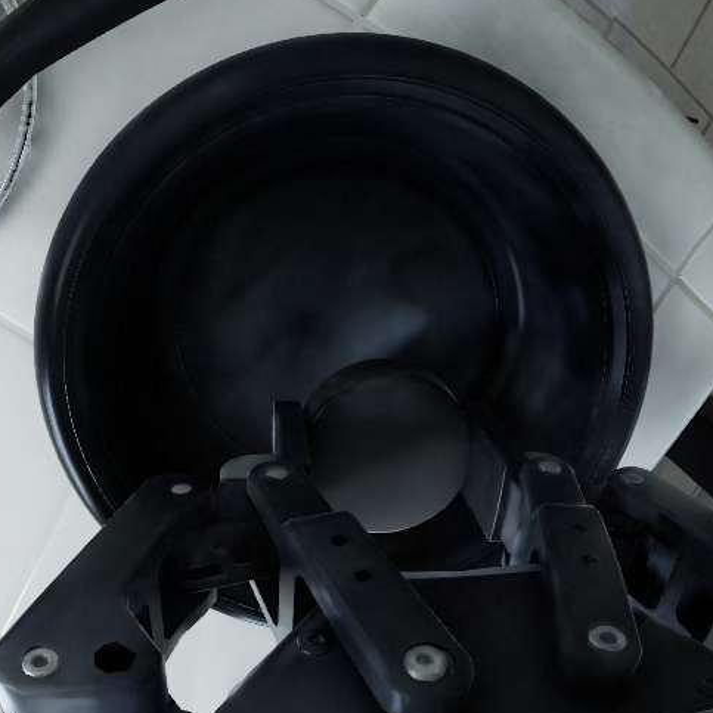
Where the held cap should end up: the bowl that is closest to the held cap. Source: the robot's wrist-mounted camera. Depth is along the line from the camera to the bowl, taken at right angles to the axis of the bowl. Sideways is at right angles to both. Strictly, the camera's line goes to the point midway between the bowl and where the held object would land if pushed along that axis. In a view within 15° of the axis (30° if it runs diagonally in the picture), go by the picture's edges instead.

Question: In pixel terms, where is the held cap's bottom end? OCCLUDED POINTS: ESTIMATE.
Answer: (379, 437)

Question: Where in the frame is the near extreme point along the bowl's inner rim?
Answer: (247, 100)

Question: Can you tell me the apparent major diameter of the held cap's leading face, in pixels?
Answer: 167 px

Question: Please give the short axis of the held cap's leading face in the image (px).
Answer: 148 px

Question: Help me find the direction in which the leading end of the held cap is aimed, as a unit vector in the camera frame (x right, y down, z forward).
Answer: [0.00, -0.37, 0.93]

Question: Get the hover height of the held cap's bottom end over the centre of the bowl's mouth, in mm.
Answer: 3 mm

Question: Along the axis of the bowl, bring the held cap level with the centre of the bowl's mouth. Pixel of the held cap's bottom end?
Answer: (378, 433)

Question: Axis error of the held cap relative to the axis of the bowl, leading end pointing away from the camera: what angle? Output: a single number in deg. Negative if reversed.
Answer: 0

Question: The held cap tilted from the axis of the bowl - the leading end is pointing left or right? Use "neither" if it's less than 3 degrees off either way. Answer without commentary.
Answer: neither

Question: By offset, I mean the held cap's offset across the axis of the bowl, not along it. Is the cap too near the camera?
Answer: No

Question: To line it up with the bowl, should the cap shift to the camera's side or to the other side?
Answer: the camera's side

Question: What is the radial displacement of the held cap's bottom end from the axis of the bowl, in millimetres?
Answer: 15 mm
